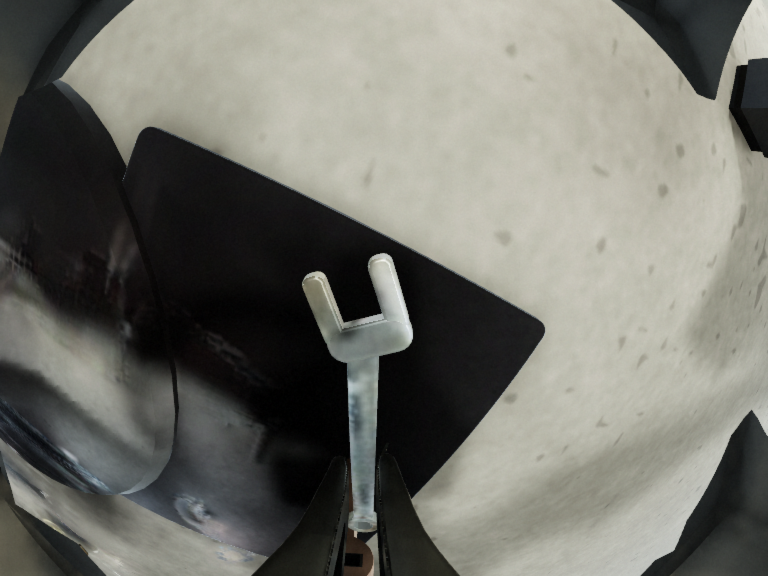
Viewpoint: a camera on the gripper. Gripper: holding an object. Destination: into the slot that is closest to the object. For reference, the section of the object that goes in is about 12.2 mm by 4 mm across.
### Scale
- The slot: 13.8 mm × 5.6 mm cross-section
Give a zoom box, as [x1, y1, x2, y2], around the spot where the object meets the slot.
[270, 416, 430, 576]
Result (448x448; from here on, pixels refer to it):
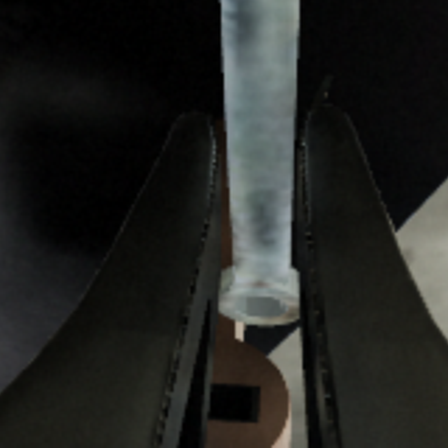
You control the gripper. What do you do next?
Swing the object's tail end 5° farther from the camera, pivoting on its leading end. Shift the object 9.2 mm left and 8.9 mm closer to the camera. Then slide it straight in.
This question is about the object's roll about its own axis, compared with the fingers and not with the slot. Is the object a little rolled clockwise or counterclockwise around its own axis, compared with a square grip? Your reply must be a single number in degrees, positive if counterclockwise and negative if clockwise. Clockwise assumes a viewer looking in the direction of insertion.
-1
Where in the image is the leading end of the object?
(262, 313)
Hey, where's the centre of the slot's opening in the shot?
(202, 401)
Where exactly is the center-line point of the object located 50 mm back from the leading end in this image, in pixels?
(259, 107)
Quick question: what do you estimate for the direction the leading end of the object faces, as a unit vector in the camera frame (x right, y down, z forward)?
[-0.03, 0.91, 0.40]
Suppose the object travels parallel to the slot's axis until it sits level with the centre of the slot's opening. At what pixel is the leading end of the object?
(262, 349)
